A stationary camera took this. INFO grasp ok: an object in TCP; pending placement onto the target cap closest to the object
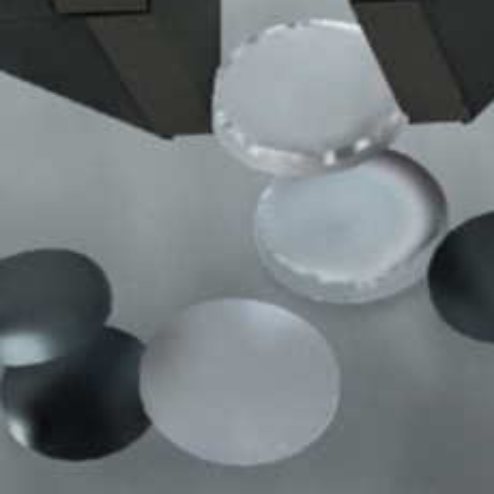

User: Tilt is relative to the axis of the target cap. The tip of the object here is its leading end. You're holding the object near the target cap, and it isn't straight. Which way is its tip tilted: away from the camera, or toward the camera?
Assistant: toward
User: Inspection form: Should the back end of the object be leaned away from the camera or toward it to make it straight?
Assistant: The back end should be leaned 4.0° toward the camera.
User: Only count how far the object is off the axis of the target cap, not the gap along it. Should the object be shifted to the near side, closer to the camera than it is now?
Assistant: No
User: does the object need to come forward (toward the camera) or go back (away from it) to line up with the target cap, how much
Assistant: back, 10 mm
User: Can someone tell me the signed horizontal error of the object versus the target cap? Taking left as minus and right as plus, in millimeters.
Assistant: -2 mm
